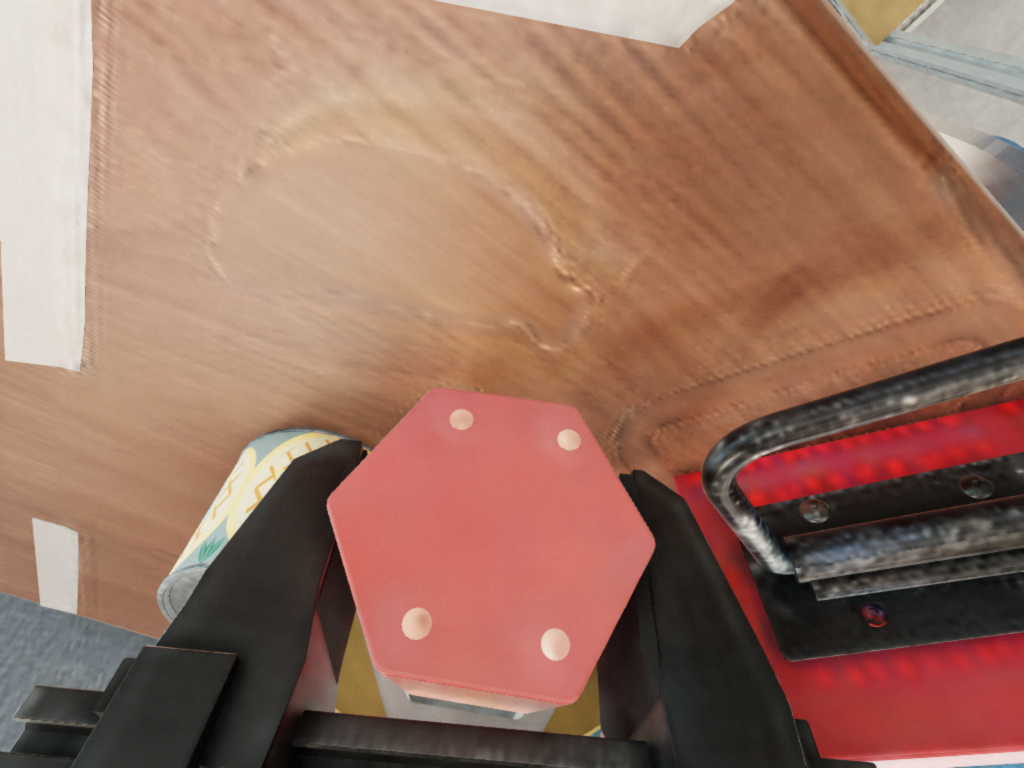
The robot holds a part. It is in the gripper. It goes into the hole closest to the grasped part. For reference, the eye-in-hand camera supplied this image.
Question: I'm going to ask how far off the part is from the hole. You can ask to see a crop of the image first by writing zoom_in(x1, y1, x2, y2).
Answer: zoom_in(270, 368, 670, 768)
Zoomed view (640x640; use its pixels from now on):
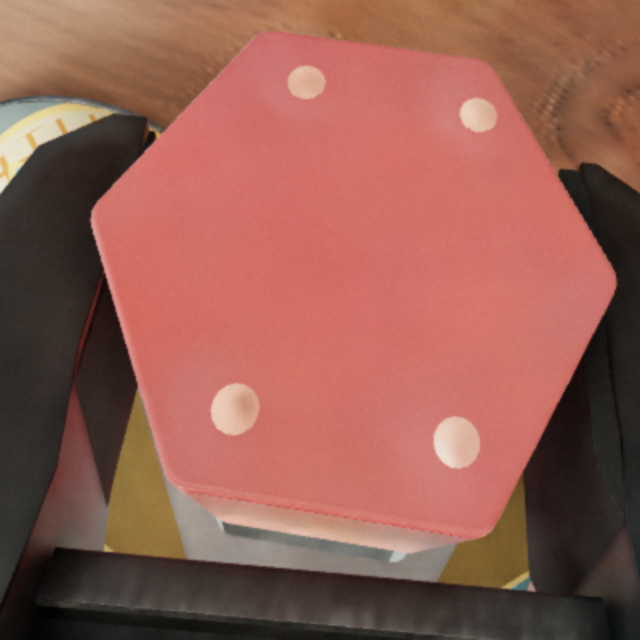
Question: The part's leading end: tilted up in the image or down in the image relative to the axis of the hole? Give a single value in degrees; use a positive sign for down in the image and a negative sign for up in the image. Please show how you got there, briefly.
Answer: Leading end at (337, 356)
30 mm back along its center line: (351, 280)
If it were straight, that would be at (357, 265)
The difference has a component of 14.8 px down in the image
At about 11.12 px/mm, that's 14.8 / 11.12 = 1.3 mm
Its tail end leans asin(1.3 / 30) = 2° that way, so its leading end points up in the image
Answer: -2
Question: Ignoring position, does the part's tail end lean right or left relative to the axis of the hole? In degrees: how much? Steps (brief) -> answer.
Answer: Leading end at (337, 356)
30 mm back along its center line: (351, 280)
If it were straight, that would be at (357, 265)
The difference has a component of 6.5 px left
At about 11.29 px/mm, that's 6.5 / 11.29 = 0.6 mm
Its tail end leans asin(0.6 / 30) = 1° that way, so its leading end points right
Answer: 1° left
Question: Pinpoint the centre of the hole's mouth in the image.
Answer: (330, 384)
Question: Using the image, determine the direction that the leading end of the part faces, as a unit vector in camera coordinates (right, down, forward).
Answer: [-0.09, 0.55, 0.83]
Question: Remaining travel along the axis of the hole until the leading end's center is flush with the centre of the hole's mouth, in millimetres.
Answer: Unclear when looking along the axis: probably 8 to 22 mm. A side view would settle it.
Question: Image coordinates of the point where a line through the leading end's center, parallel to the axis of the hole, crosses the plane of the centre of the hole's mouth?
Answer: (330, 387)
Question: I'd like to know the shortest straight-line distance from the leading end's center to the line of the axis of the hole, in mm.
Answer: 0.5
